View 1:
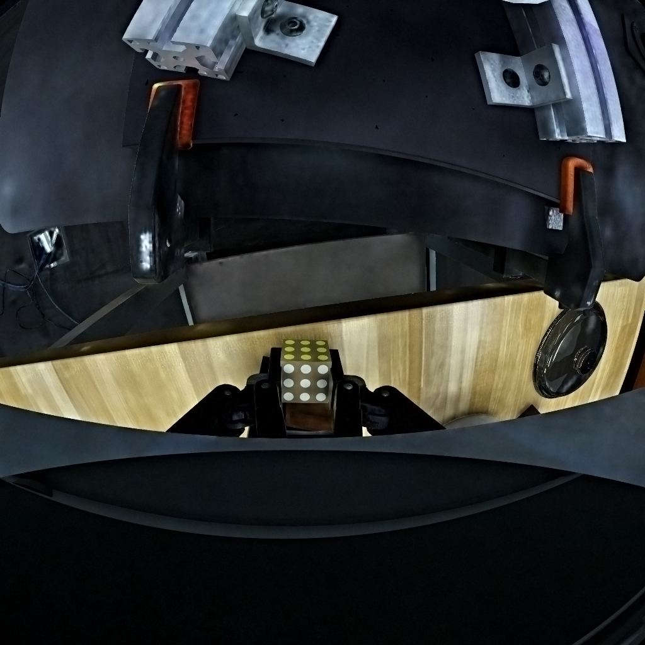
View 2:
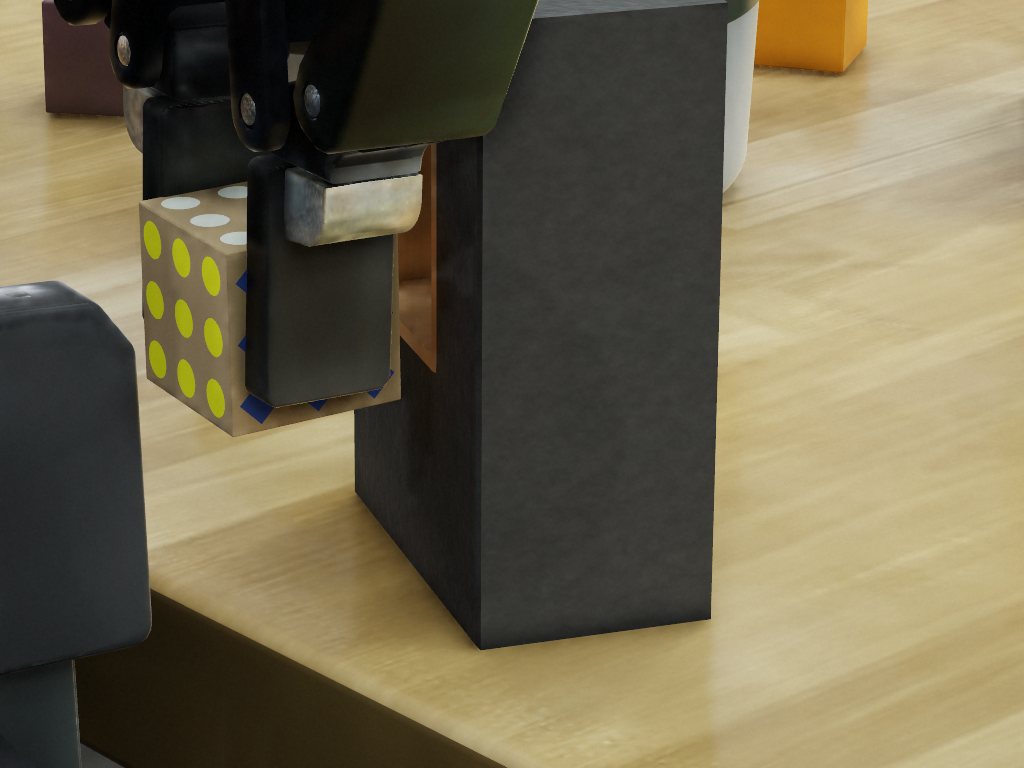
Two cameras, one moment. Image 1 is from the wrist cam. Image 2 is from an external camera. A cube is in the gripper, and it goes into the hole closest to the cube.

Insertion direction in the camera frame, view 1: [-0.28, 0.89, 0.36]
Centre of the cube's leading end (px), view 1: [304, 390]
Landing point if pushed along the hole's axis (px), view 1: [300, 402]
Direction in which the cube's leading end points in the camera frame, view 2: [0.85, -0.20, 0.49]
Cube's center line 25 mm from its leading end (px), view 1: [305, 356]
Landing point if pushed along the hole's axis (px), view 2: [418, 276]
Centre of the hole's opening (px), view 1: [315, 411]
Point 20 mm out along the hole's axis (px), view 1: [324, 387]
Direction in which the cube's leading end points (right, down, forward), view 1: [-0.06, 0.93, 0.37]

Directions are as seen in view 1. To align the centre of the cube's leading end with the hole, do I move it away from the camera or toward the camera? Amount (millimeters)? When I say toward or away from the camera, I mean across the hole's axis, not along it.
Toward, 4.0 mm
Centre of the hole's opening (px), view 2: [398, 216]
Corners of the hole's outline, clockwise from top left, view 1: [290, 391], [337, 400], [343, 433], [289, 423]
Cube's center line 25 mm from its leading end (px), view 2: [210, 313]
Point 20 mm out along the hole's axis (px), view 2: [276, 228]
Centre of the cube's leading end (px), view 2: [354, 283]

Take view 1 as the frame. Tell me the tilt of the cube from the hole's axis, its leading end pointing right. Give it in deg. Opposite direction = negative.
12.7

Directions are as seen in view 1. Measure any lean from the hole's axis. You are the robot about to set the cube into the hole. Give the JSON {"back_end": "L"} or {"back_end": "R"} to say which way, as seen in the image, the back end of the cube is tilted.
{"back_end": "L"}
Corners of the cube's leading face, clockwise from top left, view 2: [305, 168], [399, 219], [403, 400], [310, 343]

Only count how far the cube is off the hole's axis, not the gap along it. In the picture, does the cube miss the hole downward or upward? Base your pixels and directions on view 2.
It misses downward in the picture.
